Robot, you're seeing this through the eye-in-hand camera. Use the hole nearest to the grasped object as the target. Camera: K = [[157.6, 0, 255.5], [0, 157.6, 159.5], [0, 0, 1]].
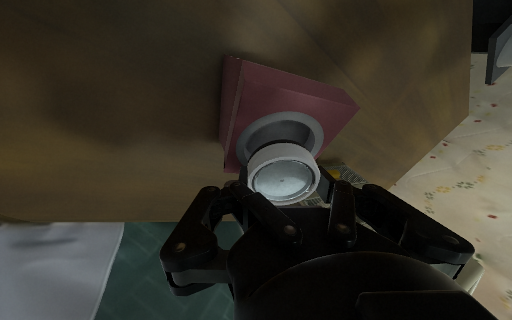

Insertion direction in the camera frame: [-0.09, -0.77, 0.63]
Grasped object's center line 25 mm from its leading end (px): x=282, y=183
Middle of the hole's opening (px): x=279, y=149
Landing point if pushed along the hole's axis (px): x=278, y=161
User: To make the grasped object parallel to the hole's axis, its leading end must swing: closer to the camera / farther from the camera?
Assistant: Closer
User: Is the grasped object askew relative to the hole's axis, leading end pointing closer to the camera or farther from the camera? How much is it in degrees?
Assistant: Farther, 11 degrees
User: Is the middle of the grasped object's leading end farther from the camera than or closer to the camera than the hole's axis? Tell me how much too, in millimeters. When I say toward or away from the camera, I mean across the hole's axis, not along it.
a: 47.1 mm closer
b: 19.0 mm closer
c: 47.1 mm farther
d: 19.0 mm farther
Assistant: d
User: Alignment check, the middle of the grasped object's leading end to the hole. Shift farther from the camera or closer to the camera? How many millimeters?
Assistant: Closer, 19.0 mm
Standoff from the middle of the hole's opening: 6.9 mm
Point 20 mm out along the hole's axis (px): x=283, y=164
